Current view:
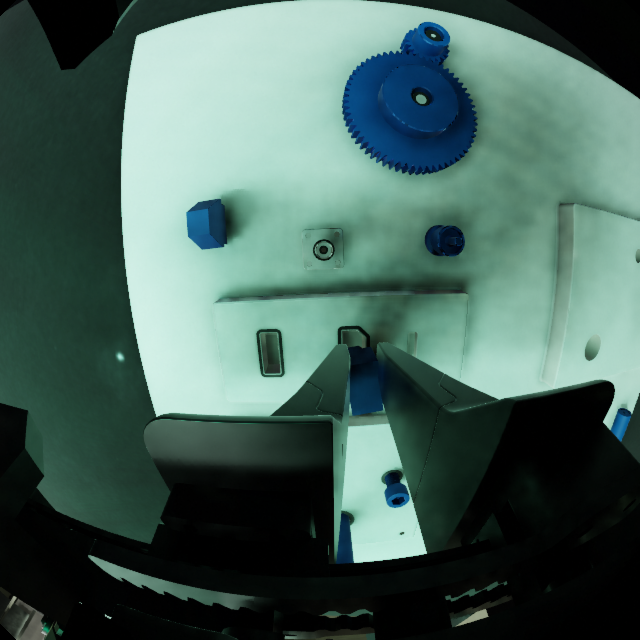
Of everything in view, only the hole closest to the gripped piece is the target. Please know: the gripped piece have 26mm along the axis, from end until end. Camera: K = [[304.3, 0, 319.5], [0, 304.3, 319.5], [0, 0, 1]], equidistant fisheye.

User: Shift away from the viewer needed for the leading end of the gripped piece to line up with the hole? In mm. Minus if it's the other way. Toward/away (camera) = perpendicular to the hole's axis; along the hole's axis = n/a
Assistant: -6
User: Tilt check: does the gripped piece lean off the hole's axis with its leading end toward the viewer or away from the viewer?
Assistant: Away
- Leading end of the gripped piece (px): (357, 363)
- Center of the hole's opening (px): (354, 350)
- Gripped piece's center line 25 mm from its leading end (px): (364, 388)
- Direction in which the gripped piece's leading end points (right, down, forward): [0.00, -0.23, 0.97]
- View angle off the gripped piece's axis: 22.7 degrees
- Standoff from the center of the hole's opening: 1 mm
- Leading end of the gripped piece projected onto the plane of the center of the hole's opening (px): (356, 362)
